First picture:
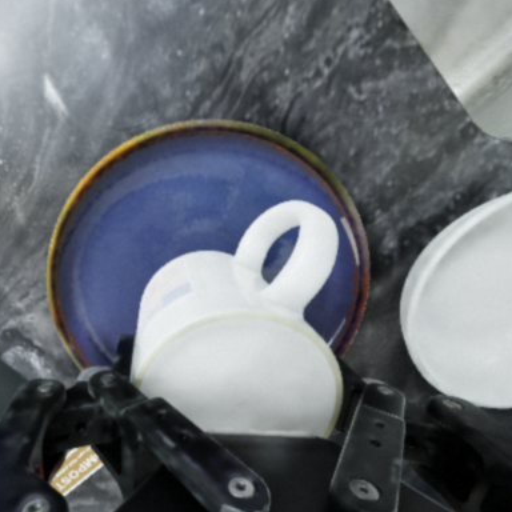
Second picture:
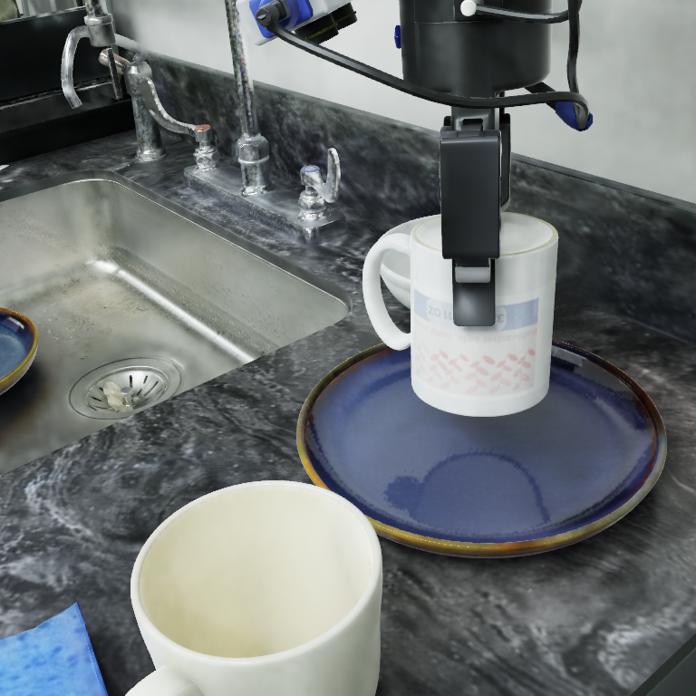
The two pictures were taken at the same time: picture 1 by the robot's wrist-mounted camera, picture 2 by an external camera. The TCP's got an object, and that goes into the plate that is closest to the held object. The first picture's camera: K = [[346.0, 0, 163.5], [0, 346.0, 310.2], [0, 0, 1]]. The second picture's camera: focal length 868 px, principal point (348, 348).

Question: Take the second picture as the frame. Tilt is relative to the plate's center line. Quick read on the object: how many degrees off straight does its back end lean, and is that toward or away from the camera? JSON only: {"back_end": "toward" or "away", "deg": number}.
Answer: {"back_end": "away", "deg": 6}

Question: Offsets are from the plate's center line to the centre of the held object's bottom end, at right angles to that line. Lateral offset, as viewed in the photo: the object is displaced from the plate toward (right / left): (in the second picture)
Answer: Right
